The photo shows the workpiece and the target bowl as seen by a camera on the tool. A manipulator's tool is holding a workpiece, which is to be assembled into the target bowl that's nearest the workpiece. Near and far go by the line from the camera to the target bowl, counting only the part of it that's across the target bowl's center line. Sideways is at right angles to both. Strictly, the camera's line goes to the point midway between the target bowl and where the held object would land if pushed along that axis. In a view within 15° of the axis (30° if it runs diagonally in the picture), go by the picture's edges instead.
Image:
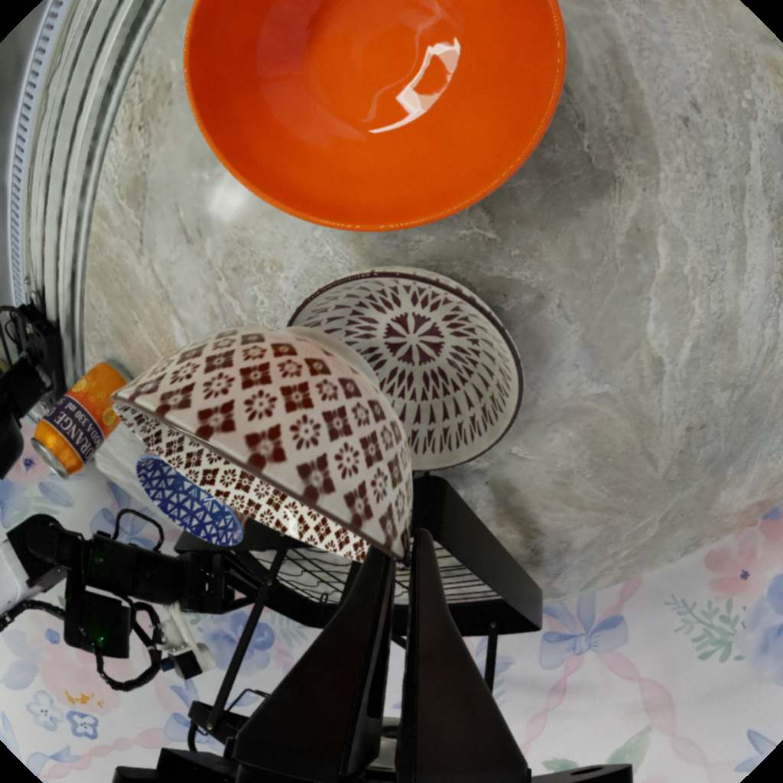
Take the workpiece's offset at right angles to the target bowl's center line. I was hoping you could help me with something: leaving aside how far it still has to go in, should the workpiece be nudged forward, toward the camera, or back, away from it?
back

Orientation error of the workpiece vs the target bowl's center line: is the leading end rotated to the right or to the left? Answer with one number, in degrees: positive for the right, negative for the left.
3.0

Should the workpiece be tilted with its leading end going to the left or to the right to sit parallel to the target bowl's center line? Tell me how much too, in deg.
3.0 deg left

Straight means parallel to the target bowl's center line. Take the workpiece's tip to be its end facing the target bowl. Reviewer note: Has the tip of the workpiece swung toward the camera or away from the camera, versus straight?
The tip has swung 17.5° toward the camera.
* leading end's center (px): [323, 370]
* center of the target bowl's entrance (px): [395, 392]
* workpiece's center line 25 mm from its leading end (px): [295, 418]
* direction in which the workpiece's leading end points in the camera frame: [0.35, -0.78, 0.53]
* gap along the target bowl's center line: 12.7 mm
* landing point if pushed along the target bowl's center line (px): [333, 353]
